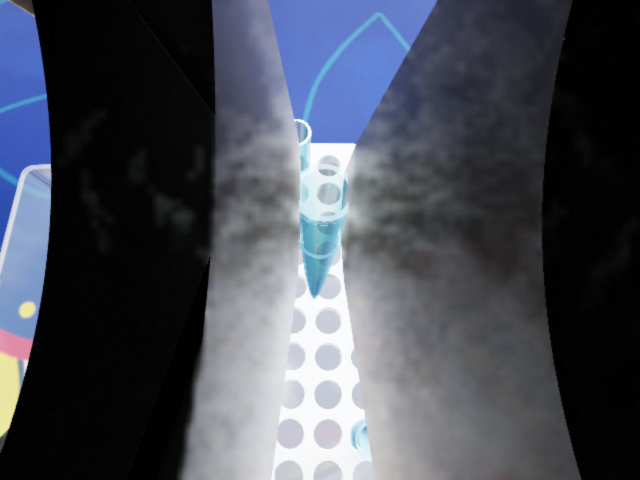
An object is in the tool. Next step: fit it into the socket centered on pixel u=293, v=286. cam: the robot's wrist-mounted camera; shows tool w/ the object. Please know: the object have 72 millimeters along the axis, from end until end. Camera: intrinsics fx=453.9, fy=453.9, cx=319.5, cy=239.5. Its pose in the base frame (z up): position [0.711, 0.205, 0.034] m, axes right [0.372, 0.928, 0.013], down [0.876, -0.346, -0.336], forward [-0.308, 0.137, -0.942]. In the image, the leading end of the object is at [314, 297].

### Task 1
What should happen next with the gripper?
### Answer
Shift the object 6.3 mm to the left and 4.0 mm toward the top of the picture. Then push it straight in.

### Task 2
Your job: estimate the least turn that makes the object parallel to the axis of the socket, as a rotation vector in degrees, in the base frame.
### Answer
[1, 0, 0]

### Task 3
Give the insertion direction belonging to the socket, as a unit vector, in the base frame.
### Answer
[0.00, 0.00, -1.00]

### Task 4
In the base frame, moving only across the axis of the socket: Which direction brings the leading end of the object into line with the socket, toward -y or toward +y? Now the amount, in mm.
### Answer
4.3 mm -y

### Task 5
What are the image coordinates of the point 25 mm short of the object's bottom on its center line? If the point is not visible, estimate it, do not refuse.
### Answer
[316, 274]

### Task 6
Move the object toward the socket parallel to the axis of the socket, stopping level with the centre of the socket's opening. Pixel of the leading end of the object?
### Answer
[314, 299]

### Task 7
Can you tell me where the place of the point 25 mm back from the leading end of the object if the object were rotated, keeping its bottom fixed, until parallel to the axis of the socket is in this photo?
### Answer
[314, 274]

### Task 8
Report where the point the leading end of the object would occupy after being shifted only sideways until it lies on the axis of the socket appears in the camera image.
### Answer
[293, 283]
